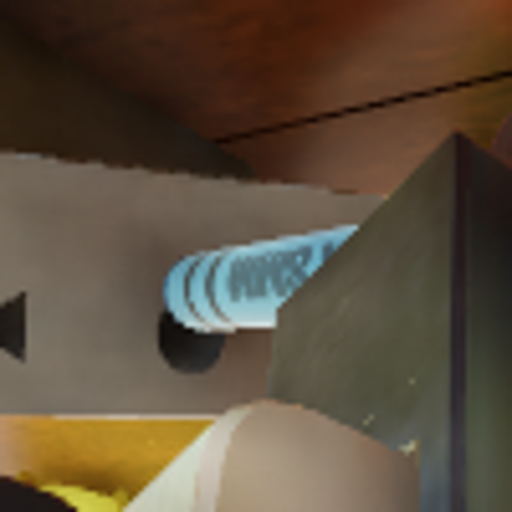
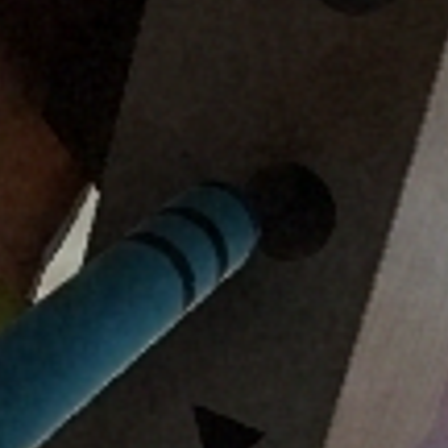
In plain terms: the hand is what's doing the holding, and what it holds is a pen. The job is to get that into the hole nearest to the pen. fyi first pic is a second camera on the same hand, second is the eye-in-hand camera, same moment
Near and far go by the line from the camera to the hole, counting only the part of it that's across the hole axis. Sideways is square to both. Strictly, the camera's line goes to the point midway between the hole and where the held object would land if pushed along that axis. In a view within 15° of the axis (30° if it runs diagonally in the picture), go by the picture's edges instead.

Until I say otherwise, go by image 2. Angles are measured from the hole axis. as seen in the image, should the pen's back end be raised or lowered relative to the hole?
it should be raised.

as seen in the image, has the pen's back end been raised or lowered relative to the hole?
it's been lowered.

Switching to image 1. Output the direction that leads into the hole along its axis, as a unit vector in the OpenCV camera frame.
[-0.65, 0.15, 0.74]

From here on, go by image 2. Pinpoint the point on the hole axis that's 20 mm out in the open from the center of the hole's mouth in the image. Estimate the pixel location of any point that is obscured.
(196, 254)

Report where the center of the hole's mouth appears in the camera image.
(286, 212)

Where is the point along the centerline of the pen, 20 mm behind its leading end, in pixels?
(112, 309)

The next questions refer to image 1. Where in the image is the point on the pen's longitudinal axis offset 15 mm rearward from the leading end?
(249, 286)

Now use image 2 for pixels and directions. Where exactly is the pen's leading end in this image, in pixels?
(220, 221)

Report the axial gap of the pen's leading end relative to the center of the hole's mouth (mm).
3.5

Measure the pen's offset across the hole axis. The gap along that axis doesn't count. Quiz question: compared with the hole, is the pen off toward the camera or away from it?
Away from it

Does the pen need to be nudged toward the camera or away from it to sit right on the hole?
Toward it

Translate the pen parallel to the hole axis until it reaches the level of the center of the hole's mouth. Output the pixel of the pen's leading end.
(235, 214)

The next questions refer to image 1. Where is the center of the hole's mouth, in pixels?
(191, 335)

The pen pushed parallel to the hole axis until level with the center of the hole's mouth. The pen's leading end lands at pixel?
(178, 293)

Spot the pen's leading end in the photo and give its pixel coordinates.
(195, 292)

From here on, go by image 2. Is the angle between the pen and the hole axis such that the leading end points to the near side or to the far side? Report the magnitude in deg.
7 degrees to the near side

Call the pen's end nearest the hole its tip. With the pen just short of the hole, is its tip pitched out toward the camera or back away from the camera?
Out toward the camera

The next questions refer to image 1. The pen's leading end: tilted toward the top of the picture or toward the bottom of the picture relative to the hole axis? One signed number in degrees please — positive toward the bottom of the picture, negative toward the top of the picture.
0

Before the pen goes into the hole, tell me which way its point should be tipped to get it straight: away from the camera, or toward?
Toward

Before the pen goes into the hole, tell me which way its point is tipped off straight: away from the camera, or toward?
Away
